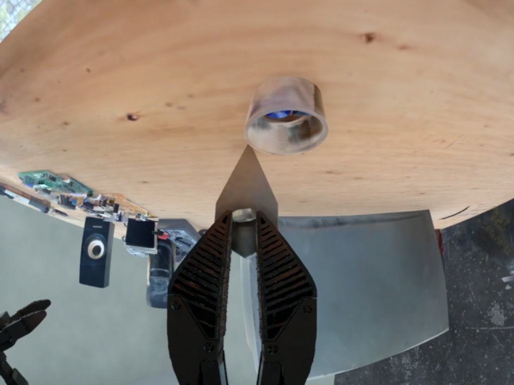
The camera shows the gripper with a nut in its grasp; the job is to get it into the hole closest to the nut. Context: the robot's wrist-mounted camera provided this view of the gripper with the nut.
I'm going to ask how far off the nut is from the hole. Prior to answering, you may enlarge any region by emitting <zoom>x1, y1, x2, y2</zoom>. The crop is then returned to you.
<zoom>170, 180, 270, 280</zoom>
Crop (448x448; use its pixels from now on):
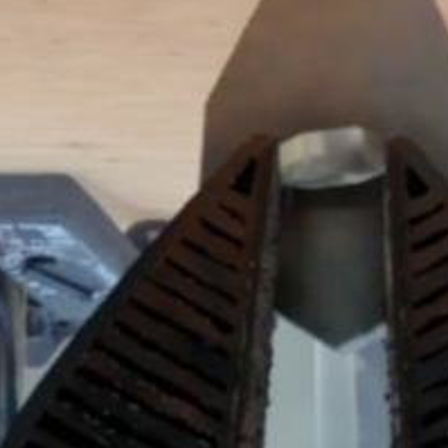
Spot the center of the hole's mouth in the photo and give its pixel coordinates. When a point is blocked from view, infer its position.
(339, 184)
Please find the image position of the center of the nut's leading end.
(332, 167)
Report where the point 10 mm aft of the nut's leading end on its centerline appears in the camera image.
(330, 152)
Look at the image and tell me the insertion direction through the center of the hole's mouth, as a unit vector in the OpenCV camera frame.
[0.03, 0.34, 0.94]
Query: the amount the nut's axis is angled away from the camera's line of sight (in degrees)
10°
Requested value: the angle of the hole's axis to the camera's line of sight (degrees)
13°
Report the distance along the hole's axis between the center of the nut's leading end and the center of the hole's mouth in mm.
Can't tell exactly when looking along the axis: about 0 to 15 mm. A side view would settle it.
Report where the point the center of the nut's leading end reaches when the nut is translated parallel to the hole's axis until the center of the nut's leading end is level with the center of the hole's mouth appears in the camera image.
(337, 181)
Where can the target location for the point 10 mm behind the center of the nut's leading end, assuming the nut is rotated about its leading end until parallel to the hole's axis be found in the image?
(325, 147)
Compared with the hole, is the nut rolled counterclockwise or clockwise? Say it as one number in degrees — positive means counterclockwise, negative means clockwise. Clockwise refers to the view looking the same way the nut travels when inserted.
9
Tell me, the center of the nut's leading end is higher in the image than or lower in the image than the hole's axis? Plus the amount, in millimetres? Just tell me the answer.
higher, 0.3 mm
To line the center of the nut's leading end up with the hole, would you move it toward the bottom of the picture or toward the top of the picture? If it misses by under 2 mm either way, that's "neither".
neither
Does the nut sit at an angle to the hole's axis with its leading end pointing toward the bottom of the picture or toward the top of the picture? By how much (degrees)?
up, 3°
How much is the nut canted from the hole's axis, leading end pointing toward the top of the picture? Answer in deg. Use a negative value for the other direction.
3
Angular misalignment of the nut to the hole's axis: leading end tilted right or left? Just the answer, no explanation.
left
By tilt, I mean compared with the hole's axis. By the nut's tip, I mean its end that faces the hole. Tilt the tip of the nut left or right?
Right
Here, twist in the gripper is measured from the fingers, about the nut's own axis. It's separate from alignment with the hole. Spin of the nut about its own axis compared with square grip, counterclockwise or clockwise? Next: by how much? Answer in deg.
counterclockwise, 9°
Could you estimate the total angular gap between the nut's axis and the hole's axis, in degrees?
5°
